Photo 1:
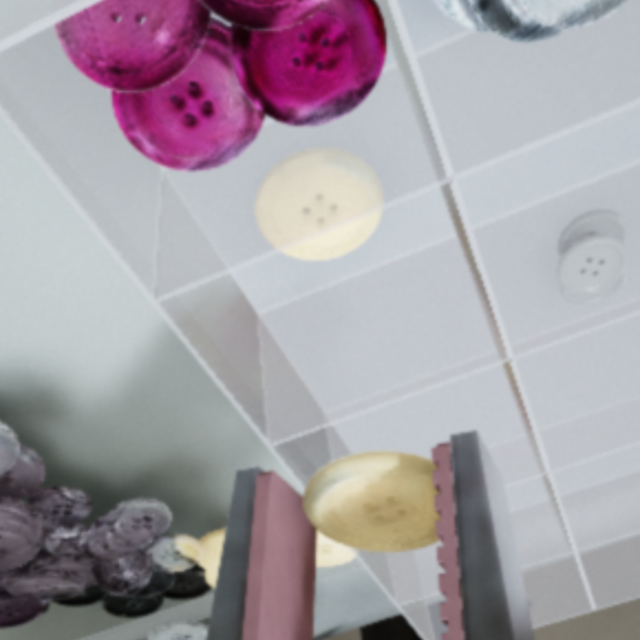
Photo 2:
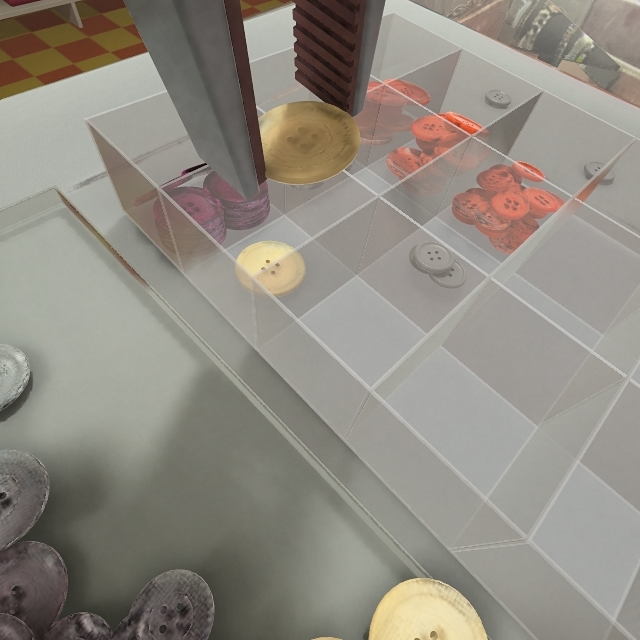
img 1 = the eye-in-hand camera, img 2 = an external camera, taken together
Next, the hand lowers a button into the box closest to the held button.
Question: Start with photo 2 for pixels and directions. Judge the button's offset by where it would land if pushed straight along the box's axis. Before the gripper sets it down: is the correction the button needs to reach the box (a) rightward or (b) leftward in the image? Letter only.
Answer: b
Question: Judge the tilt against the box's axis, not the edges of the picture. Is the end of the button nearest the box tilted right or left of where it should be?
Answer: right
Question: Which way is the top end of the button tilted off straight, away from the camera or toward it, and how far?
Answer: Toward the camera, 4.1 degrees
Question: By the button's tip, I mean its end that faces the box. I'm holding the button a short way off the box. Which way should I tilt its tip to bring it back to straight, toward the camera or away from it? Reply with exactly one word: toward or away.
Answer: toward
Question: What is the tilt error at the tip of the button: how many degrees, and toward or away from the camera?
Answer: 4.1° away from the camera
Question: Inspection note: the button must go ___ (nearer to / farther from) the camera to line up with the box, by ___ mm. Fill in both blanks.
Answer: Farther from, 13.9 mm
